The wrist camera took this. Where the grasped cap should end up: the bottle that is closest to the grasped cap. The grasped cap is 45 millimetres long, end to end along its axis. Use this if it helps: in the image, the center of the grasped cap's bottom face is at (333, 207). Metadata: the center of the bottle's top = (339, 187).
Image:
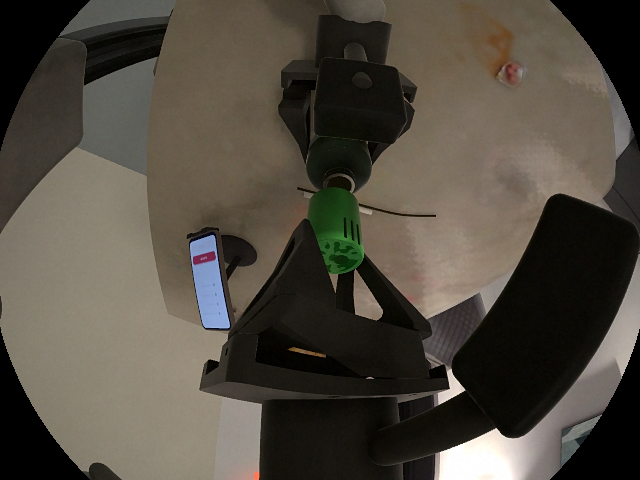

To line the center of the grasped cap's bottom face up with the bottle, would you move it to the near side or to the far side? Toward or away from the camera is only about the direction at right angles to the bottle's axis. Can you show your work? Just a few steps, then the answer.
Leading end at (333, 207), bottle at (339, 187)
Gap along the axis ≈ 27.6 mm
Pushed straight on, it lands at (333, 185)
Its miss has a component of 1.8 px to the near side
Scale that way ≈ 0.99 px/mm
Offset = 1.8 / 0.99 = 1.8 mm
So: far side

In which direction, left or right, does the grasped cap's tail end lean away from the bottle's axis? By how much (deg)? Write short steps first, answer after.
Leading end at (333, 207)
30 mm back along its center line: (333, 238)
If it were straight, that would be at (332, 238)
The difference has a component of 0.4 px right
At about 1.59 px/mm, that's 0.4 / 1.59 = 0.3 mm
Its tail end leans asin(0.3 / 30) = 1° that way, so its leading end points left
So: 1° right

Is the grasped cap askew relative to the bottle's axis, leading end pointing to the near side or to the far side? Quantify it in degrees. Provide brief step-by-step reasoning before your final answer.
If it were straight, the grasped cap would be seen about 41° from end-on
It's seen about 41° from end-on
Its tail end leans 41 - 41 = 0°
So: 0°

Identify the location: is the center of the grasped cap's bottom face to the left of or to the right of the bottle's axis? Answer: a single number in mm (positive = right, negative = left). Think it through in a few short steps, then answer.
Leading end at (333, 207), bottle at (339, 187)
Gap along the axis ≈ 27.6 mm
Pushed straight on, it lands at (333, 185)
Its miss has a component of 5.5 px left
Scale that way ≈ 1.23 px/mm
Offset = 5.5 / 1.23 = 4.5 mm
So: -4.5

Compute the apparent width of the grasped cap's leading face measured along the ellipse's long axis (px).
51

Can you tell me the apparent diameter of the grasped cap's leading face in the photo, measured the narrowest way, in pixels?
38

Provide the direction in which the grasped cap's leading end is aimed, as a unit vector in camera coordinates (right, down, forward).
[0.05, -0.76, 0.65]

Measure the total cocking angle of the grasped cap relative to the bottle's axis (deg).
1
